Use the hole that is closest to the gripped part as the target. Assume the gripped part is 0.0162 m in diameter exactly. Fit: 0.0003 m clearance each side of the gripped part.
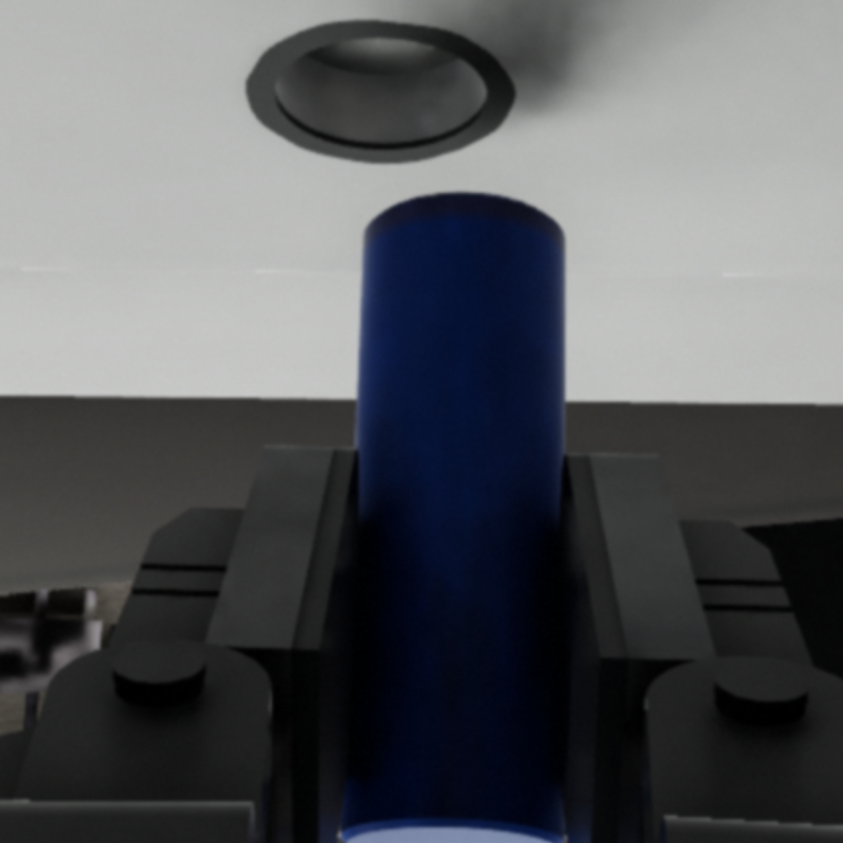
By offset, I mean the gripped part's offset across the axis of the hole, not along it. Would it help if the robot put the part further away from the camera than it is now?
No
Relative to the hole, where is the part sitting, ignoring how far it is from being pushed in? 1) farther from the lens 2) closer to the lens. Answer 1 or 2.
1
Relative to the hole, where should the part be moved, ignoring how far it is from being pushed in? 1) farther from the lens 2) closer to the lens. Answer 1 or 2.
2
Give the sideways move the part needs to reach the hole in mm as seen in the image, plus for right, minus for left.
-6.9 mm
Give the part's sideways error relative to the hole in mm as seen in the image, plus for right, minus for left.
+6.9 mm
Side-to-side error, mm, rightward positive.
6.9 mm
